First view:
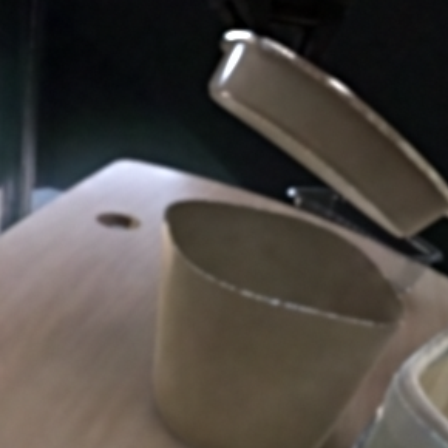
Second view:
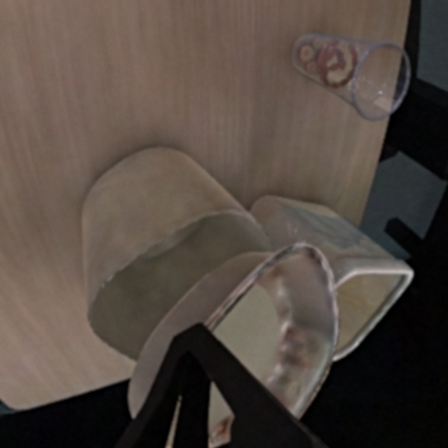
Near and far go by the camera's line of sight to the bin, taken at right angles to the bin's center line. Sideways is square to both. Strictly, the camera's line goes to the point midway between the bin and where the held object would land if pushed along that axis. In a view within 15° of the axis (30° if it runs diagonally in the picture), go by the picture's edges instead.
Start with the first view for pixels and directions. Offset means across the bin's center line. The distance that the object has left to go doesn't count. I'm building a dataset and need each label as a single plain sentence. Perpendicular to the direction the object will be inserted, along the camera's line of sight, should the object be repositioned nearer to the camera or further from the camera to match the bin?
It should be repositioned nearer to the camera.
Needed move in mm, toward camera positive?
12 mm
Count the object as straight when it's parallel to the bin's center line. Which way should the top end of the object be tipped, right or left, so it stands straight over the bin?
It should be tipped left.
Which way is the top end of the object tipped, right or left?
It's tipped right.
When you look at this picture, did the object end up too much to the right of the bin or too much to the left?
left
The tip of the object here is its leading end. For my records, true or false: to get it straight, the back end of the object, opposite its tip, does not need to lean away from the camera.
True
